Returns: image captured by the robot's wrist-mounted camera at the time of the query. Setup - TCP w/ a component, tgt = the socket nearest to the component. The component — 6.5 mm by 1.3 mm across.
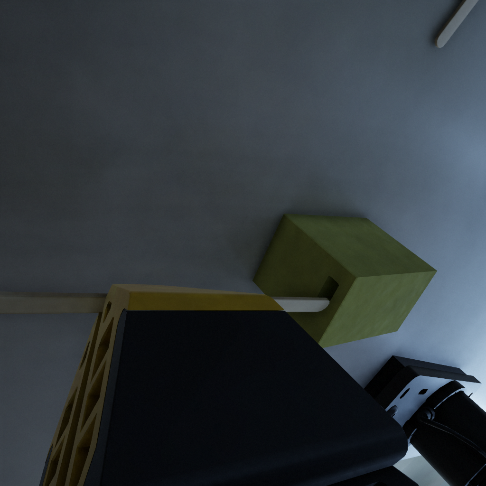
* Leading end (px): (326, 304)
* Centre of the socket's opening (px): (327, 291)
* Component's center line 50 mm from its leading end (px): (207, 304)
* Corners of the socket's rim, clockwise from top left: (329, 274), (339, 284), (325, 308), (316, 298)
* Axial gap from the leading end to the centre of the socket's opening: 1.2 mm
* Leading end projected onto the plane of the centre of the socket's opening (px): (329, 304)
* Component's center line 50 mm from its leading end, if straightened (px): (214, 320)
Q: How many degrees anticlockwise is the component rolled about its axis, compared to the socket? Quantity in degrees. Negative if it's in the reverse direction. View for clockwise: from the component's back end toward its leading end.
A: -10
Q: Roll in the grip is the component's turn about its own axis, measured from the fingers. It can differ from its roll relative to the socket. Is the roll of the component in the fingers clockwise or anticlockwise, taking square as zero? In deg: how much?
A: 0 deg
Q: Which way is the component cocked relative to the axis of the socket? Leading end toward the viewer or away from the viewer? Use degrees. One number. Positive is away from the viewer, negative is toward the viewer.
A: -3
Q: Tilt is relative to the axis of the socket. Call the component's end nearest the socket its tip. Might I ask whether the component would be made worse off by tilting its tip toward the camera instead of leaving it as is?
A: Yes
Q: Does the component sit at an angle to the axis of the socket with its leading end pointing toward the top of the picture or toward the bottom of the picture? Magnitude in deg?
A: Down, 5 deg
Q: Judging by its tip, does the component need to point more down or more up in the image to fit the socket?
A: up
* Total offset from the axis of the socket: 4.5 mm
